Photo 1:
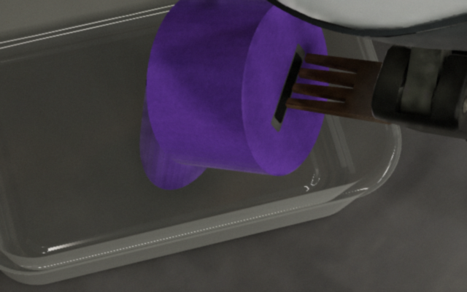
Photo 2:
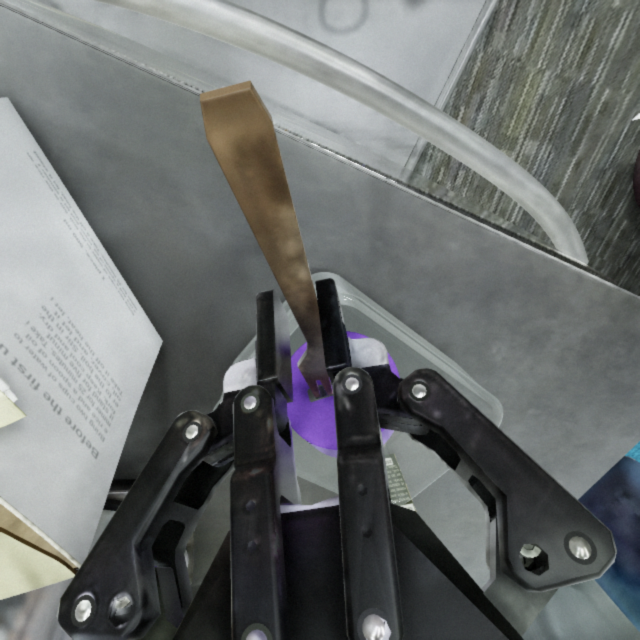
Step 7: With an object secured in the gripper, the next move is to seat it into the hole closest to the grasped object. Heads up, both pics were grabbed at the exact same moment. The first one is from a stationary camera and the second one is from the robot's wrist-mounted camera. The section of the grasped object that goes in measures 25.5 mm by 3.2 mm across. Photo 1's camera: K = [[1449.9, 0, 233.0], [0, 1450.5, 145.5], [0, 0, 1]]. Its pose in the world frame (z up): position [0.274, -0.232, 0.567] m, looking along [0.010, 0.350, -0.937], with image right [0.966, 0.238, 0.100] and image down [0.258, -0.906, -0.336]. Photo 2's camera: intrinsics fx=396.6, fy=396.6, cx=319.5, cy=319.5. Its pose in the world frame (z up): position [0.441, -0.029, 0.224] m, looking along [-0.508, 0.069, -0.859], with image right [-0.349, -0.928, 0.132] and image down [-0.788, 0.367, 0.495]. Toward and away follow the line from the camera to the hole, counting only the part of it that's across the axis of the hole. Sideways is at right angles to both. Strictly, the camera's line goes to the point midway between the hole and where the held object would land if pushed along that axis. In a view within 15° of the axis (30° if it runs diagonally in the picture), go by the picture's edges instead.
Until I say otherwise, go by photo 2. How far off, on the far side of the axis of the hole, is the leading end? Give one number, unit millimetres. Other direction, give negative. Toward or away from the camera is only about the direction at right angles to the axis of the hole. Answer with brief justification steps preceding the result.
Photo 2: leading end at (336, 391), hole at (338, 386)
Photo 1: leading end at (296, 80), hole at (288, 87)
Let g be the gap along the axis, d the offset away from photo 2's camera, and s the offset to the right in photo 2
s ≈ -2.3 mm
In photo 2 it looks -1.9 mm out along the axis: 0.3 g + 0.95 d + 0.02 s = -1.9
In photo 1 it looks 2.8 mm out along the axis: 0.88 g + 0.45 d - 0.15 s = 2.8
Solving: g = 4.5 mm, d = -3.4 mm
=> -3.4
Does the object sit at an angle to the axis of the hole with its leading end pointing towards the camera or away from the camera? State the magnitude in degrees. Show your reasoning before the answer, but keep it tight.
If it were straight, the object would be seen about 17° from end-on
It's seen about 21° from end-on
Its back end leans 21 - 17 = 4° away from the camera, so its leading end points towards the camera
=> Towards, 4 degrees
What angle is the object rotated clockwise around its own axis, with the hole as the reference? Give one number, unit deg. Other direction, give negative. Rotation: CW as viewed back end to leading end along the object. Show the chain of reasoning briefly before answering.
Across its leading end, its midline runs from (314, 395) to (358, 387)
Matched to the hole, that would run from (315, 397) to (357, 384)
So it's rolled about 7° clockwise
=> 7
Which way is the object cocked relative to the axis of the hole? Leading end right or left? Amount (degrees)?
Left, 2 degrees
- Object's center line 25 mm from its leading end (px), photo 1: (356, 88)
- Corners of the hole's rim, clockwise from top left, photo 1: (296, 51), (302, 59), (280, 124), (274, 116)
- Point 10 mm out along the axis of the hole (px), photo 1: (311, 89)
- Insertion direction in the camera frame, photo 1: [-0.85, -0.10, 0.51]
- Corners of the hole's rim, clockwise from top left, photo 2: (312, 388), (361, 373), (364, 383), (315, 399)
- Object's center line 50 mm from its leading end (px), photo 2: (321, 352)
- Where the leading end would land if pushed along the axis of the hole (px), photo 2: (337, 393)
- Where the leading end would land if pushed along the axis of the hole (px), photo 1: (286, 79)
